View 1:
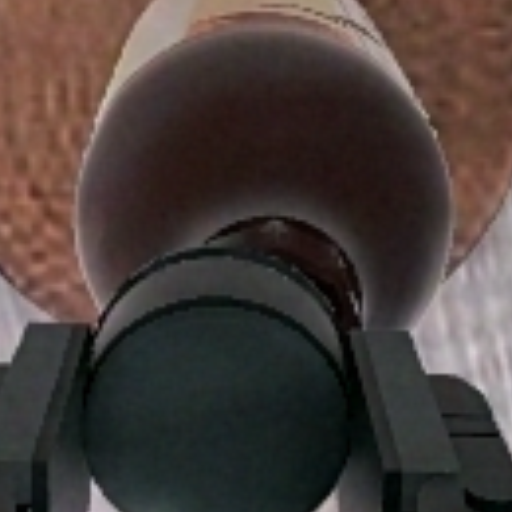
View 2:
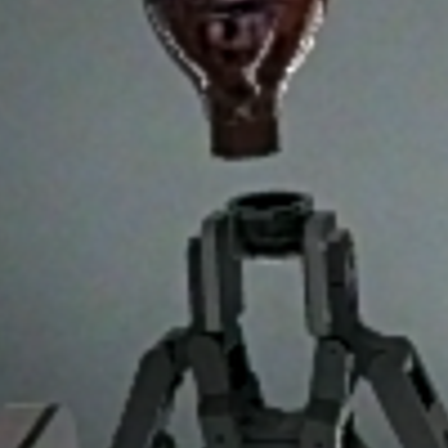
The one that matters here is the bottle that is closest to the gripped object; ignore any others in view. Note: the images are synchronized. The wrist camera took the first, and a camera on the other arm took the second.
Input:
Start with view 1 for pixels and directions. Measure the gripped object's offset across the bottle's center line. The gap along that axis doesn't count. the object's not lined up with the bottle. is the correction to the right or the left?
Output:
to the right
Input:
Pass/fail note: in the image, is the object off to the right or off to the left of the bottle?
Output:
Off to the left
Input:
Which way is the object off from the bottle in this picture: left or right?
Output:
left
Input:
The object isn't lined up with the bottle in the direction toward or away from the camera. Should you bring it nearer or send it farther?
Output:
Farther
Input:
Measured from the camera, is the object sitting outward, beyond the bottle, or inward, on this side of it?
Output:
Inward
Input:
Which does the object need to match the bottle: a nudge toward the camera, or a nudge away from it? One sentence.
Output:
It needs a nudge away from the camera.
